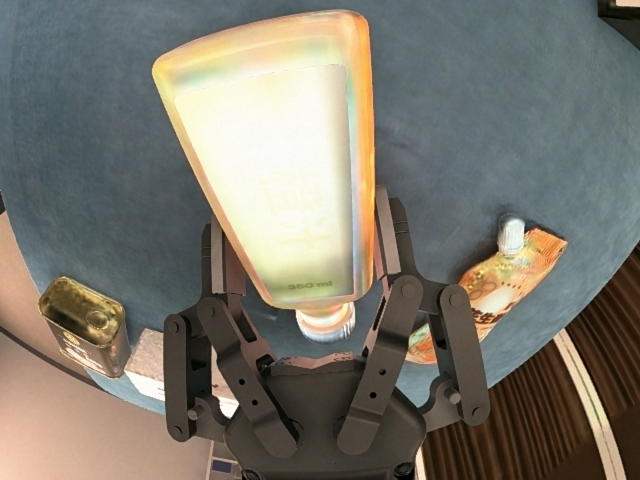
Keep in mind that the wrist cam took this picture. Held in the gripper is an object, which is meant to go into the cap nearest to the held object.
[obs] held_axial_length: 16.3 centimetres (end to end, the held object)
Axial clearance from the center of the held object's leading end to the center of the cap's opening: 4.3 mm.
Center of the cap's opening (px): (324, 308)
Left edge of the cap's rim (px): (297, 314)
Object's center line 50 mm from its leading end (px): (312, 261)
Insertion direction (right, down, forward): [0.13, 0.79, 0.60]
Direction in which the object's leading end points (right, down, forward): [0.13, 0.65, 0.75]
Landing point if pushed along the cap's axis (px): (324, 309)
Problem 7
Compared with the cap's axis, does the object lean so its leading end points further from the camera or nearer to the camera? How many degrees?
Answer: Further, 12°
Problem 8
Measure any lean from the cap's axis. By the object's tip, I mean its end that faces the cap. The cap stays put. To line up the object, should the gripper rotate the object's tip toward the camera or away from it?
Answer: Rotate the tip 12° toward the camera.
